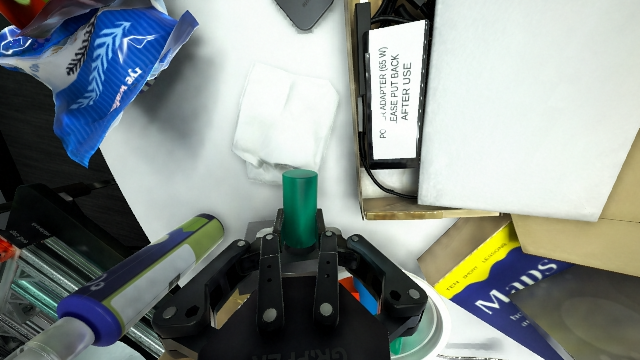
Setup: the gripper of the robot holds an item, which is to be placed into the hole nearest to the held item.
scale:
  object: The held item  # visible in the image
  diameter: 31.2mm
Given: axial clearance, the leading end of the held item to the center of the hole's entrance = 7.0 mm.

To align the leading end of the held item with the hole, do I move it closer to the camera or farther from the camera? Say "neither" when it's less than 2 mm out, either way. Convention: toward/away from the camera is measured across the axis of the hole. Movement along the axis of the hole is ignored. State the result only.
neither

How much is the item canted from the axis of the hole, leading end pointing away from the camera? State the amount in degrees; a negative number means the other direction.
0
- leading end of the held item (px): (300, 238)
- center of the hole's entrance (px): (300, 244)
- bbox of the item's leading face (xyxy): [284, 230, 316, 248]
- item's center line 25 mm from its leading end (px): (300, 215)
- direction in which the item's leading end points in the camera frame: [-0.02, 0.96, 0.29]
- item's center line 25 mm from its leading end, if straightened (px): (300, 215)
